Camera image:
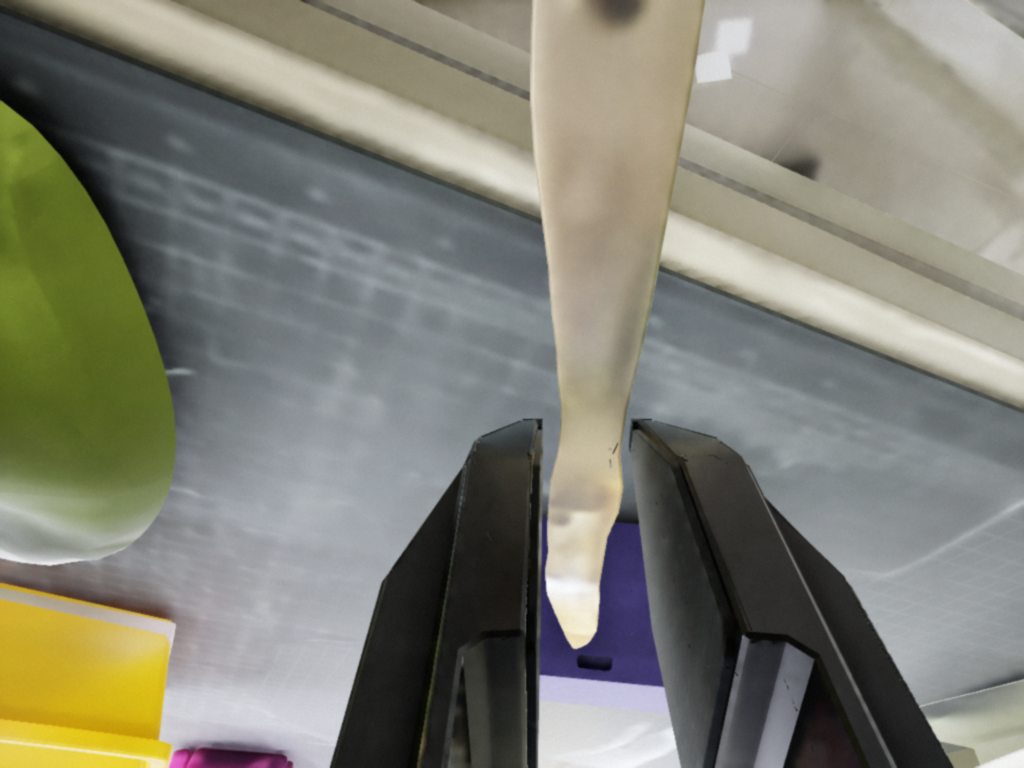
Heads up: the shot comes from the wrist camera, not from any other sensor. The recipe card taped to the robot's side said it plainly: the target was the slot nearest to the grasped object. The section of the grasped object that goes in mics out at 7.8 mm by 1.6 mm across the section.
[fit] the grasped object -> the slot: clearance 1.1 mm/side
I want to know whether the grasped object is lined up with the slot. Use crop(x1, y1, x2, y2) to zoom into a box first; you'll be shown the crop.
crop(470, 590, 630, 750)
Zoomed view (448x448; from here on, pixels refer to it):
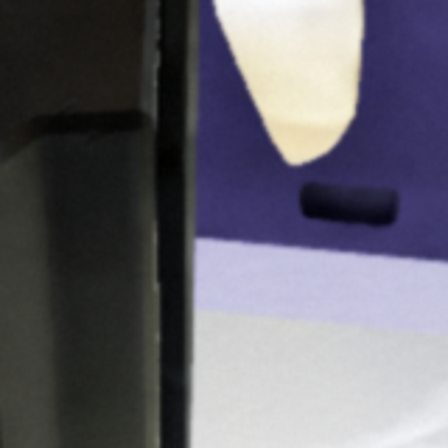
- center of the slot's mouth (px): (349, 204)
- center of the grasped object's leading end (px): (296, 162)
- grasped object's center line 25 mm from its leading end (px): (306, 44)
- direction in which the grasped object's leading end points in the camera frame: [0.04, 0.67, 0.74]
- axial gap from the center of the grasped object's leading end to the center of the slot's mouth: 19.9 mm
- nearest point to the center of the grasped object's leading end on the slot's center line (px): (364, 129)
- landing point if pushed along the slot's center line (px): (287, 235)
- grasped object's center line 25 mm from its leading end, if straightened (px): (311, 49)
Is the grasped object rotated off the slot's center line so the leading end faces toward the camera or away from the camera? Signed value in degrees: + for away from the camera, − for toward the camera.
-0.7
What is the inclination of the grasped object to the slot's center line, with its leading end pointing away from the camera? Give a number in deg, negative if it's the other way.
-0.7
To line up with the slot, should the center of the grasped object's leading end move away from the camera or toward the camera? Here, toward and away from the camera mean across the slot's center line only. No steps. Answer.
away
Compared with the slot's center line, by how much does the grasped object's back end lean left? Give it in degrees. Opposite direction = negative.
1.0
